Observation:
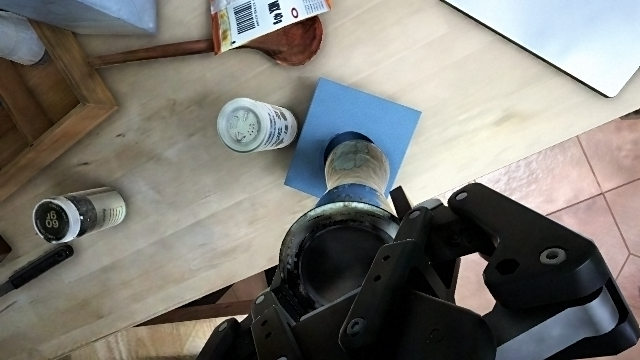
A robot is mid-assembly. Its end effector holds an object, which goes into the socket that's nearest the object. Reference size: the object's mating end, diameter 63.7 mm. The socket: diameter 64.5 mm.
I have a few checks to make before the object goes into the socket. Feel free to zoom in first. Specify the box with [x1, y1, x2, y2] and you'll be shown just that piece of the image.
[260, 80, 500, 320]
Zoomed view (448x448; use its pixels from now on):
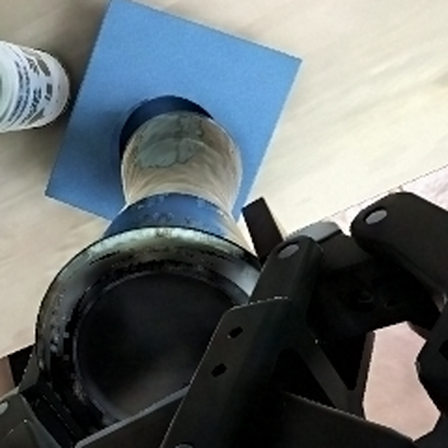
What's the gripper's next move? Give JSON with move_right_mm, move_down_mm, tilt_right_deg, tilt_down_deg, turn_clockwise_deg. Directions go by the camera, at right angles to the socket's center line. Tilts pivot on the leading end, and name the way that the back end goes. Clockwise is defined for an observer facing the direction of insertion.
{"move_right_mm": -9.6, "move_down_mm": -7.2, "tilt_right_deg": -3, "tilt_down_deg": -7, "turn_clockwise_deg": 0}
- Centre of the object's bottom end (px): [181, 169]
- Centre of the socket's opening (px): [166, 153]
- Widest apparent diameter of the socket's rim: 116 px
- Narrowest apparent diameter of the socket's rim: 113 px
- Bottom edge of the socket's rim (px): [165, 210]
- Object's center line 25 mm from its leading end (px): [180, 181]
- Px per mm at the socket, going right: 1.8
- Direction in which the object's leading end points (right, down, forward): [0.11, -0.26, 0.96]
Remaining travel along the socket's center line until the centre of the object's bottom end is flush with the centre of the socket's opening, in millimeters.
Unclear from nearly end-on: roughly 8 to 44 mm. A side view would settle it.
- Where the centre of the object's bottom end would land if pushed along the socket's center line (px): [183, 166]
